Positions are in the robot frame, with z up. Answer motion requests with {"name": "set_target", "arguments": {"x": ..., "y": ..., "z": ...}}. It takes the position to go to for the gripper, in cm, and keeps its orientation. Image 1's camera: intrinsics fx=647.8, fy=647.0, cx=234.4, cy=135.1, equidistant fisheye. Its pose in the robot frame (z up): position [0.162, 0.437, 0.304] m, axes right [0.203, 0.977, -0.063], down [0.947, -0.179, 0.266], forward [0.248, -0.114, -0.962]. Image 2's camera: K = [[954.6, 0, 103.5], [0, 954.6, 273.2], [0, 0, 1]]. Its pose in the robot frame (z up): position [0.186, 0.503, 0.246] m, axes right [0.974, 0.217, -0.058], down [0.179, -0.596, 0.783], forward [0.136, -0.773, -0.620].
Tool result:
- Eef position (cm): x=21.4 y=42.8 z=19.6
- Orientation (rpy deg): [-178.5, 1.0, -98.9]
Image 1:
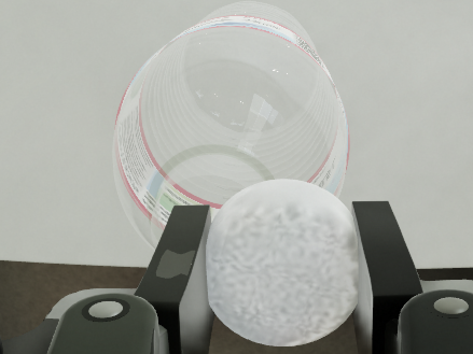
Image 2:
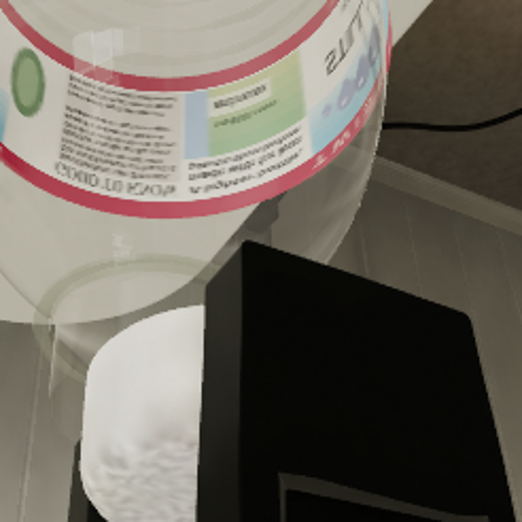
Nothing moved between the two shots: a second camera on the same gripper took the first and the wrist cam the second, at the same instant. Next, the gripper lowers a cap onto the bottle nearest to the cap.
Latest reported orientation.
[-178.5, 1.0, -98.9]
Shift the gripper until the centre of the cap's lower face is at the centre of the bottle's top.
{"name": "set_target", "arguments": {"x": 20.9, "y": 41.5, "z": 19.2}}
